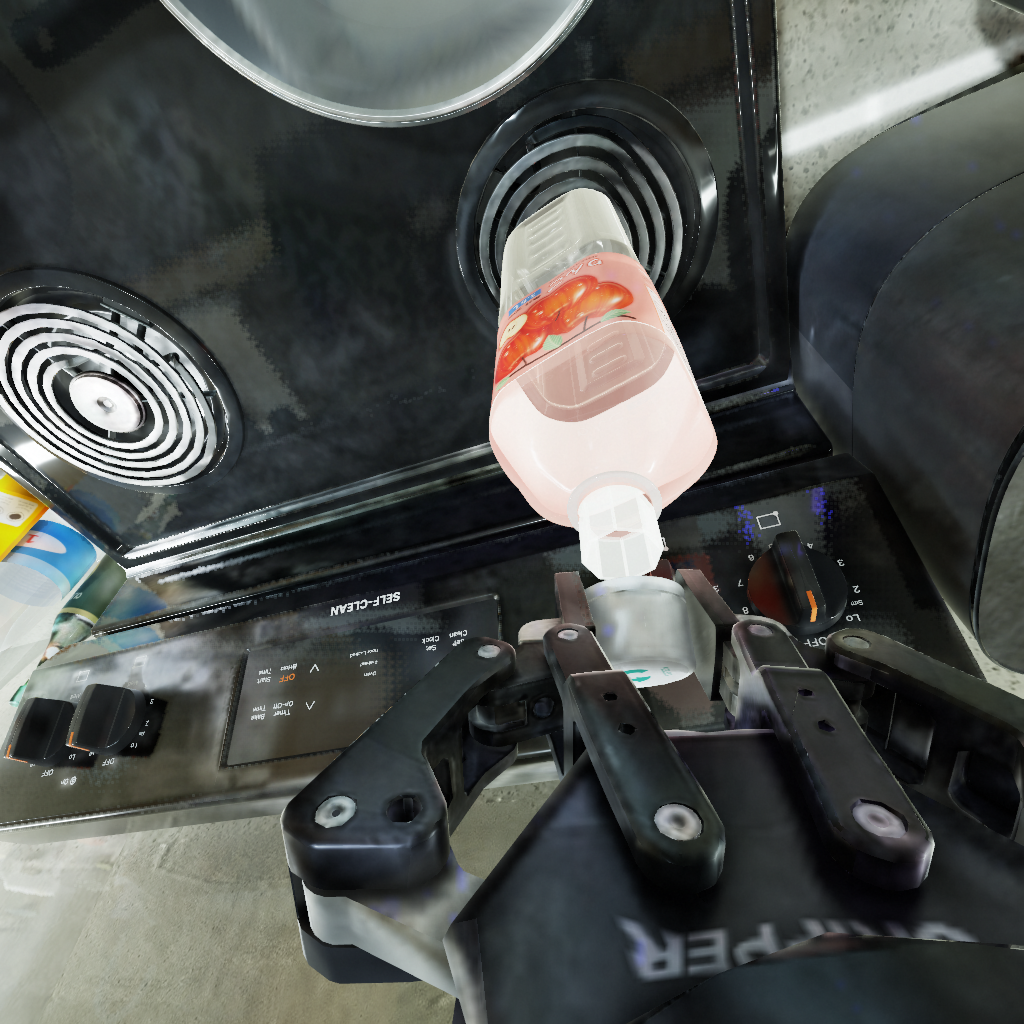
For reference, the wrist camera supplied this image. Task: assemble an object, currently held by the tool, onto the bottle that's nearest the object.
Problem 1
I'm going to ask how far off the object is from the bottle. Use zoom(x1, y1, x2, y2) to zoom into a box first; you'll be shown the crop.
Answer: zoom(510, 440, 780, 710)
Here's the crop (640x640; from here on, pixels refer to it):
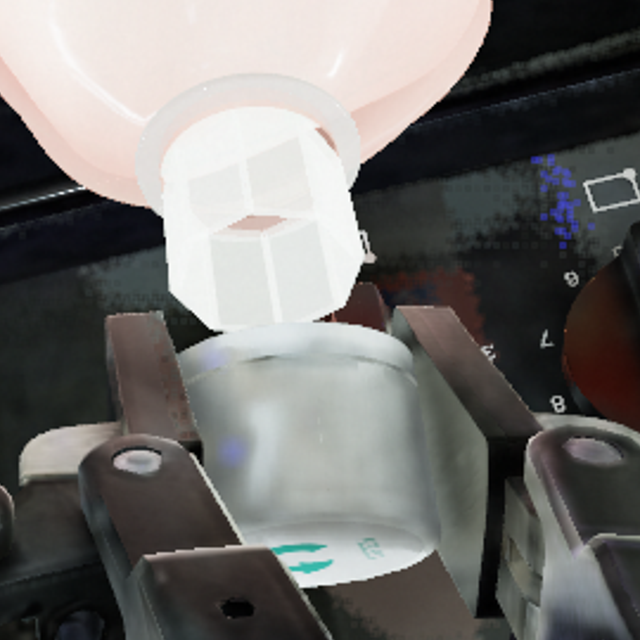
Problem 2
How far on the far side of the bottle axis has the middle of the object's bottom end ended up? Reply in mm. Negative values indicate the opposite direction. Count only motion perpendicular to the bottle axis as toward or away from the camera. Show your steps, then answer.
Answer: Leading end at (284, 372), bottle at (264, 274)
Gap along the axis ≈ 17.0 mm
Pushed straight on, it lands at (267, 273)
Its miss has a component of 1.3 px toward the camera
Scale that way ≈ 4.97 px/mm
Offset = 1.3 / 4.97 = 0.3 mm
Answer: -0.3
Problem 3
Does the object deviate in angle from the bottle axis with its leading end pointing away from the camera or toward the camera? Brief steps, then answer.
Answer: If it were straight, the object would be seen about 52° from end-on
It's seen about 67° from end-on
Its back end leans 67 - 52 = 15° away from the camera, so its leading end points toward the camera
Answer: Toward
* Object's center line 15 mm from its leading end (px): (301, 488)
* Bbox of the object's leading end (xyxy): [160, 318, 412, 418]
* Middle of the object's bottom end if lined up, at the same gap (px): (281, 373)
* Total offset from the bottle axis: 0.5 mm
